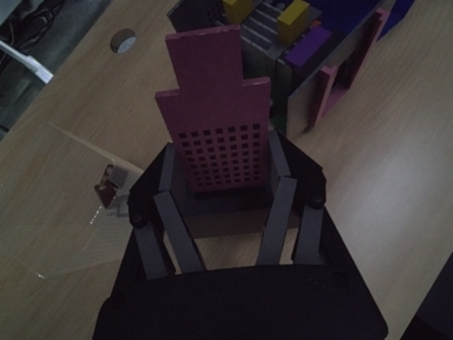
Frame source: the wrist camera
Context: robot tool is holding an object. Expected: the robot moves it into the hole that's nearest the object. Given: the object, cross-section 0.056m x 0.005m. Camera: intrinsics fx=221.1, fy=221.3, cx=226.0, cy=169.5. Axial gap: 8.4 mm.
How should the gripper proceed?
Tilt the object's tail end 4° to the far side, pivoting on its leading end. Then slide it straight in.
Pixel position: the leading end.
(229, 187)
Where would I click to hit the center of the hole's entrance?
(230, 193)
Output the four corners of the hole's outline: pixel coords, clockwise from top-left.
(195, 193), (265, 185), (266, 192), (194, 200)
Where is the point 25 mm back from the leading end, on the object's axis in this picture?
(225, 167)
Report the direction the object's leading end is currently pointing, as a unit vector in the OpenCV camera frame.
[0.11, 0.62, 0.78]
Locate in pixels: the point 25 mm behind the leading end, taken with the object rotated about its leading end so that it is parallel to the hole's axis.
(225, 164)
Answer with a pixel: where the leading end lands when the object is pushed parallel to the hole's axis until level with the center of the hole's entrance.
(230, 193)
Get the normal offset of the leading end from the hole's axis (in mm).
0.5 mm
